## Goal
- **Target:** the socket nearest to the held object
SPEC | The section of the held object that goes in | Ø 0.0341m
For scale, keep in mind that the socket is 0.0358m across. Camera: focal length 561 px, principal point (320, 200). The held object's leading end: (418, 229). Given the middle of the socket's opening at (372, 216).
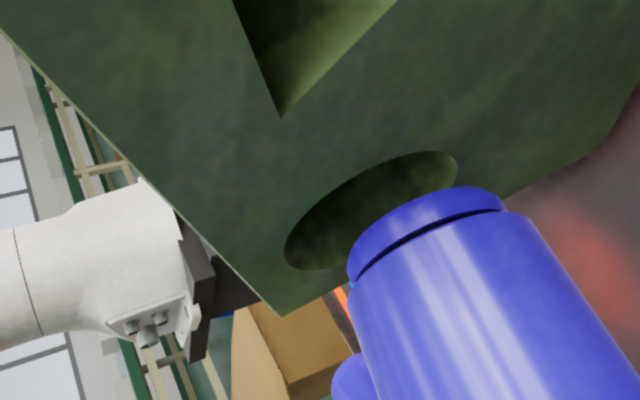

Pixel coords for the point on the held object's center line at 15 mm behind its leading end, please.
(459, 309)

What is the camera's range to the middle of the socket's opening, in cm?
10.4 cm

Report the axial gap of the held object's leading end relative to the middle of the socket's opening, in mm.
9

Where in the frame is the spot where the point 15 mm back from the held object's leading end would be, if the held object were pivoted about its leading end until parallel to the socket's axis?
(467, 306)

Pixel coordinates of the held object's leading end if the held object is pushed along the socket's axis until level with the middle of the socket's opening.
(392, 189)

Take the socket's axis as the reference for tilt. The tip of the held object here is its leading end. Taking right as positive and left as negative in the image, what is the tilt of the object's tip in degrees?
5°

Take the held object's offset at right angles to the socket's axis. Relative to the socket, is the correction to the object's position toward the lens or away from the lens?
Away from the lens

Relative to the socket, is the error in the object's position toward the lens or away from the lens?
Toward the lens

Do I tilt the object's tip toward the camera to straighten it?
Yes.

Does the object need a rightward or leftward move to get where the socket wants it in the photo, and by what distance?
Leftward, 6 mm
